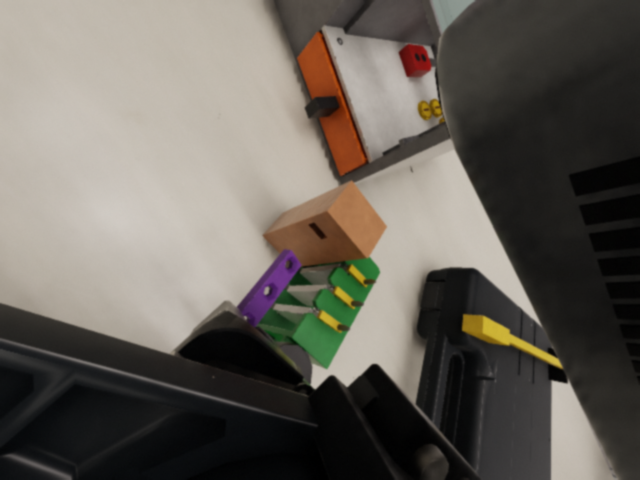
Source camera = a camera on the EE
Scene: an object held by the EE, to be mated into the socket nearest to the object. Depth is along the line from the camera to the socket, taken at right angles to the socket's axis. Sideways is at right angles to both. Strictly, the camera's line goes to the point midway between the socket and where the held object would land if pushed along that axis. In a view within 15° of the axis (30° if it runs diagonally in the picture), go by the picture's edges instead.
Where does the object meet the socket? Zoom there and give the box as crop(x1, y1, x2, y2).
crop(220, 190, 360, 330)
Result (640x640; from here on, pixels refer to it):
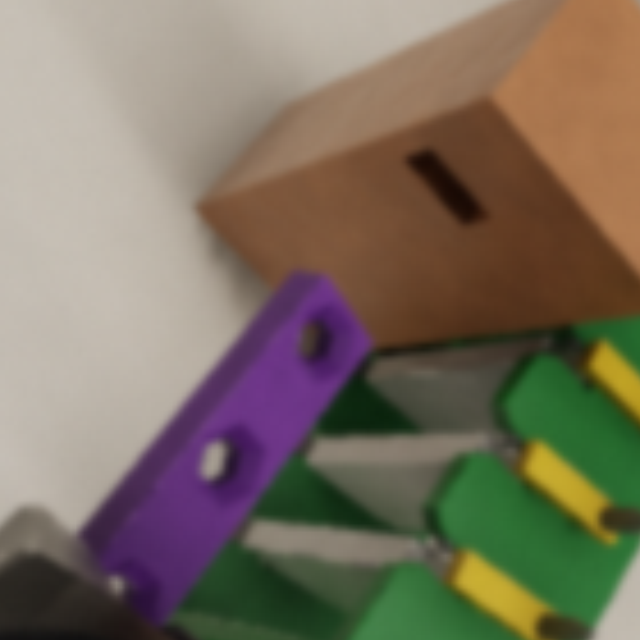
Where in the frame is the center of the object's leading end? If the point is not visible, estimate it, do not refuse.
x=334, y=306
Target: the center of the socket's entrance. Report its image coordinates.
x=447, y=187
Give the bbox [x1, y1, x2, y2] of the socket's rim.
[402, 148, 492, 225]
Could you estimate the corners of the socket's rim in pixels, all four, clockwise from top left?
x=402, y=157, x=430, y=148, x=492, y=218, x=462, y=225
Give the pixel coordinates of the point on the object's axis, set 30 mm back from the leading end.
x=176, y=508
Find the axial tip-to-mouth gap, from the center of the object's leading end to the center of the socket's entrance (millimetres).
25.0 mm
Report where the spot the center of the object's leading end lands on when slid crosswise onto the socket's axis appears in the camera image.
x=339, y=327
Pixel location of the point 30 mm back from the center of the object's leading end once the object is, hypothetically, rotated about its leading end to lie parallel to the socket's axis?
x=175, y=508
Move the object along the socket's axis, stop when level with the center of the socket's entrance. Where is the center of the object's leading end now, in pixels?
x=445, y=165
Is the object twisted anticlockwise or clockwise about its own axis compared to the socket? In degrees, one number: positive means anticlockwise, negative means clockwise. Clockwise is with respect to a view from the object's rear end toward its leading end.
-17
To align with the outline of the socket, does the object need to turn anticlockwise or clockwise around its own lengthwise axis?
anticlockwise
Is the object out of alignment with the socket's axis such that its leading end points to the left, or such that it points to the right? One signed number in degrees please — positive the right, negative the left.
0
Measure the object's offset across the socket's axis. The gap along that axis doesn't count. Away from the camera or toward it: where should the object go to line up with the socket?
Away from it
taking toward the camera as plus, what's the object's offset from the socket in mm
+4.1 mm
